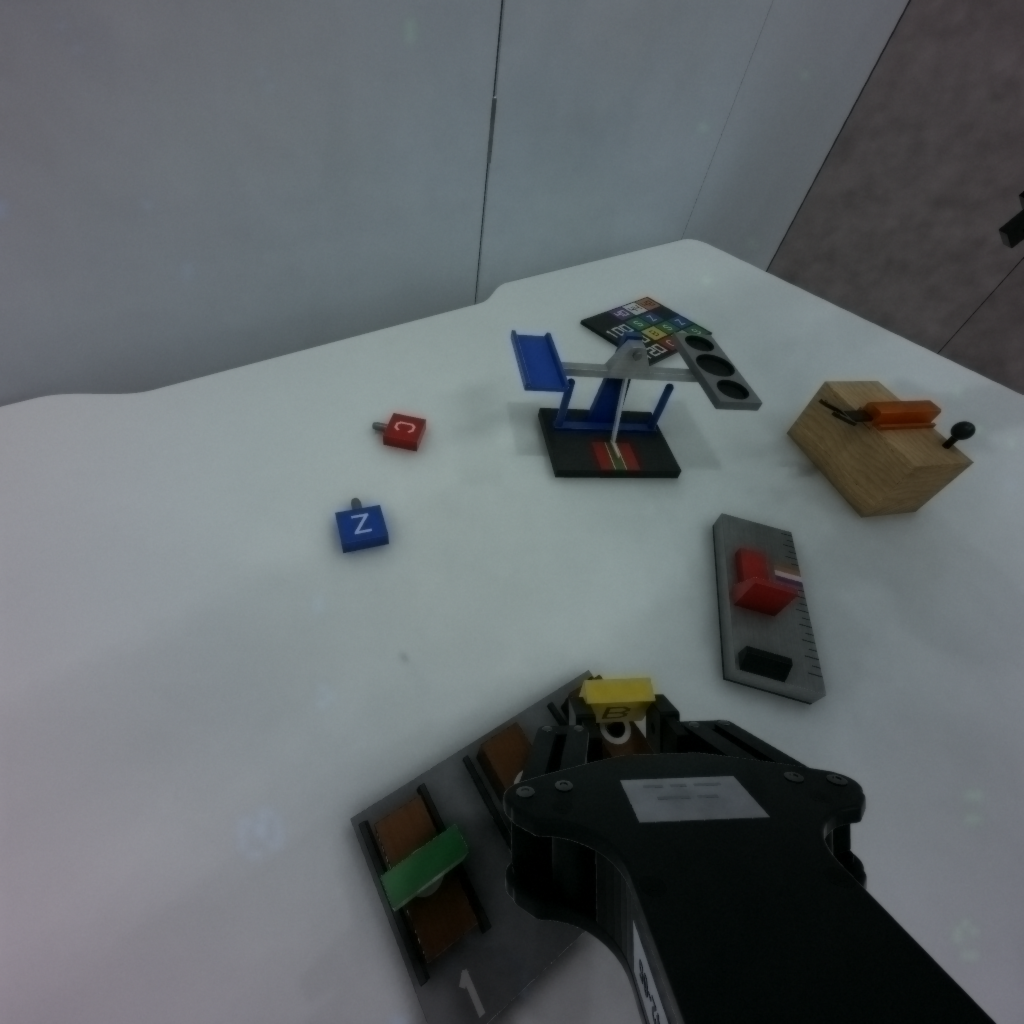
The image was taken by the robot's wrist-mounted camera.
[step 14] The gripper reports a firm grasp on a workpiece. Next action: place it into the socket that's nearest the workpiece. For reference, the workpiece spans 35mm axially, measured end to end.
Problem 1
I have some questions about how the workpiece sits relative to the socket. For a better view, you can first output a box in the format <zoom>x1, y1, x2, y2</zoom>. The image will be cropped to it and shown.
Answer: <zoom>560, 660, 660, 760</zoom>
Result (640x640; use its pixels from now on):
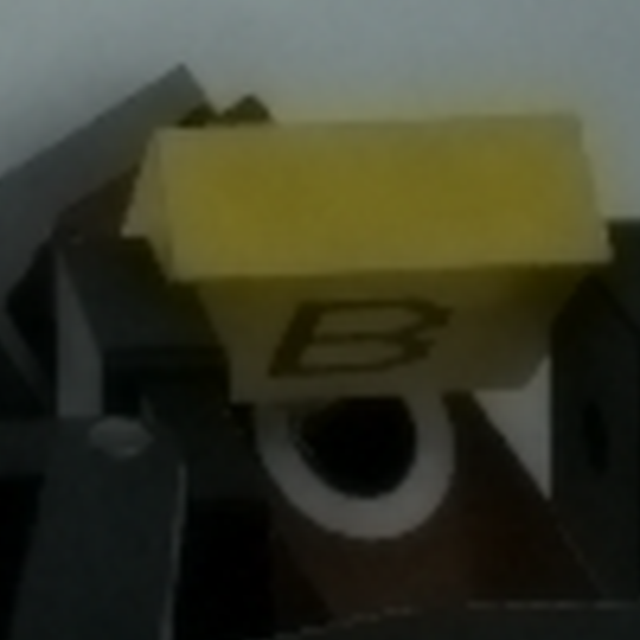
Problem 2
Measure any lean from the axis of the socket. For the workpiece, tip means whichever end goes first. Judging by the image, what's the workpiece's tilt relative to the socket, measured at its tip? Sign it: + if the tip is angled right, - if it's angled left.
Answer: 9°
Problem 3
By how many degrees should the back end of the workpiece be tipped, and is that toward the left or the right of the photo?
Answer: 9°, toward the right.
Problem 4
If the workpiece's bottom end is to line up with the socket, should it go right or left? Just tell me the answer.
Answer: right
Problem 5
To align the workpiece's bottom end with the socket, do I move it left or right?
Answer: right
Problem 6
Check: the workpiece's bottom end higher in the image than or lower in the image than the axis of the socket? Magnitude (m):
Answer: higher, 0.0023 m
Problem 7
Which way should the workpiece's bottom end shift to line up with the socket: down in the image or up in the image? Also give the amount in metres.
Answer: down, 0.0023 m
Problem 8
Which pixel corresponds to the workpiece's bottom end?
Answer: (290, 381)
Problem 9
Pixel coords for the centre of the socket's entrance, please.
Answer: (353, 429)
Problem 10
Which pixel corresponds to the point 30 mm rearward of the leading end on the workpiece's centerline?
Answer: (366, 223)
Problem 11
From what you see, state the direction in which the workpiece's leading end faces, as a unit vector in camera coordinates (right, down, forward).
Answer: [-0.01, 0.65, 0.76]
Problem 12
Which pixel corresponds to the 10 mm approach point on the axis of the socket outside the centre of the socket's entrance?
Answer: (401, 380)
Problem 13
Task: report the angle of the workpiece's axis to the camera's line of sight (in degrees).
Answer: 20 deg
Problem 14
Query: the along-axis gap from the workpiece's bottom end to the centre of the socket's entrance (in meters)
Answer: 0.0020 m
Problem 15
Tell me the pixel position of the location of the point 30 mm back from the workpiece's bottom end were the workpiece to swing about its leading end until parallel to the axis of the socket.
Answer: (437, 216)
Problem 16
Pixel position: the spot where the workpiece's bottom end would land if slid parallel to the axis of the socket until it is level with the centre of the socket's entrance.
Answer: (282, 391)
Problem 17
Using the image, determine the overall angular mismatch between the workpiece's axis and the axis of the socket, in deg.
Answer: 9 deg
